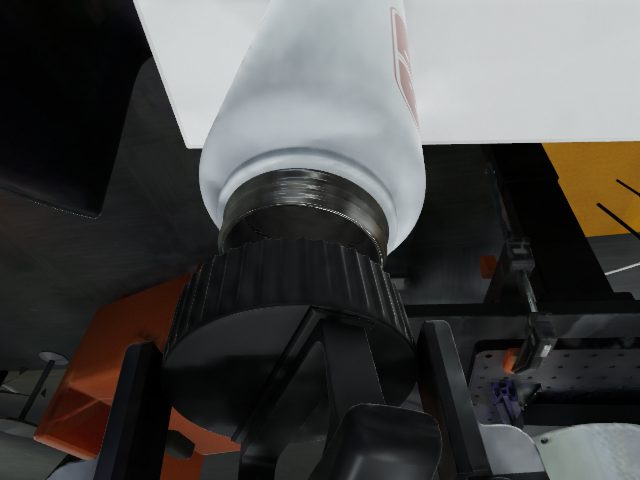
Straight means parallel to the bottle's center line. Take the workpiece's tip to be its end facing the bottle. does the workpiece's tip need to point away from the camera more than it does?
no

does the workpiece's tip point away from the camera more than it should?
yes

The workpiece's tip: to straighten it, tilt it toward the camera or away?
Toward, by 7.8°.

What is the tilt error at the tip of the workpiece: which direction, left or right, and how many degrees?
Left, 7.3°

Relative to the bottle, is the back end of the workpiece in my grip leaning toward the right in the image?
Yes
